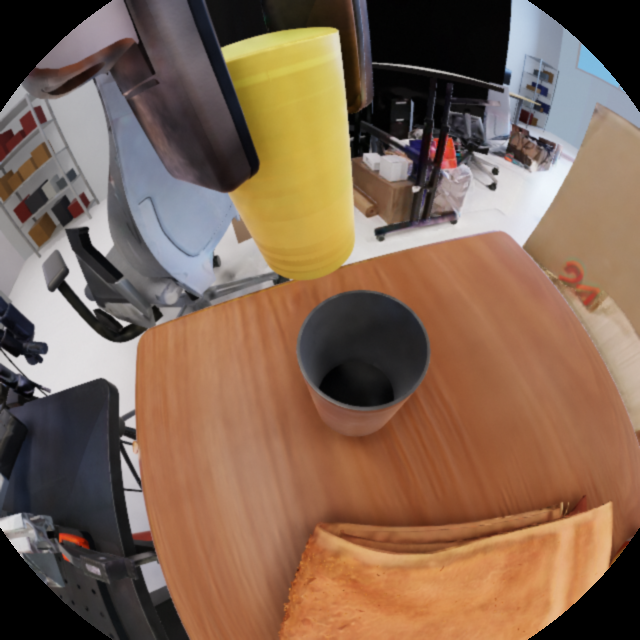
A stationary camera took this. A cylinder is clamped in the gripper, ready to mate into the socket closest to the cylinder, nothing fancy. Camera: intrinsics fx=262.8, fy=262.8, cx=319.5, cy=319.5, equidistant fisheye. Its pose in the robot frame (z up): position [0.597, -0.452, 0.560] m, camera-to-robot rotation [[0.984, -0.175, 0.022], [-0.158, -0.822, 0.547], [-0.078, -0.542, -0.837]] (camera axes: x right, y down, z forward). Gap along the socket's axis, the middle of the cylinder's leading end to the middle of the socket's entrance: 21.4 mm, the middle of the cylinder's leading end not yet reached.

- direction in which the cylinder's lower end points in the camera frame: [0.13, 0.36, 0.92]
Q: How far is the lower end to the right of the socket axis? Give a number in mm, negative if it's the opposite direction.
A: -16.5
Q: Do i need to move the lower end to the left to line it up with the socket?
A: no
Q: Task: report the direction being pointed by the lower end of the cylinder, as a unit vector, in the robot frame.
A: [0.09, 0.19, -0.98]
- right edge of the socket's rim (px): x=426, y=340
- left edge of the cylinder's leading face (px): x=263, y=245
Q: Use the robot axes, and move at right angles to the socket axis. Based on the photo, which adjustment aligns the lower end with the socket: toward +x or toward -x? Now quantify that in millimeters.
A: +x, 12.1 mm
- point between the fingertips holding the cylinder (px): x=275, y=129
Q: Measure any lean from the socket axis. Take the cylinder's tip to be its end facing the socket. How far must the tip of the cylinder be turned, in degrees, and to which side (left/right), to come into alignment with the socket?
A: 3 degrees, left
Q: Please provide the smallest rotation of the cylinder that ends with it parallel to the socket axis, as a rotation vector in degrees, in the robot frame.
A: [-11, 5, 0]
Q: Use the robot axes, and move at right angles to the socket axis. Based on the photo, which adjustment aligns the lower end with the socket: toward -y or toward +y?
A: -y
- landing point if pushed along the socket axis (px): x=314, y=284
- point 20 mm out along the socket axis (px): x=369, y=306
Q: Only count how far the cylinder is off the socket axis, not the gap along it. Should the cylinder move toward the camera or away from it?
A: toward
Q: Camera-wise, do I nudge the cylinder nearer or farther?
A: nearer
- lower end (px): x=307, y=240
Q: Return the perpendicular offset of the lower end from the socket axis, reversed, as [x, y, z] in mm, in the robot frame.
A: [12.1, -27.9, 0.0]
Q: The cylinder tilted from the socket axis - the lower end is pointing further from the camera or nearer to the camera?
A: further
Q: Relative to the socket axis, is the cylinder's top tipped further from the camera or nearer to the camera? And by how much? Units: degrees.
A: nearer, 12°
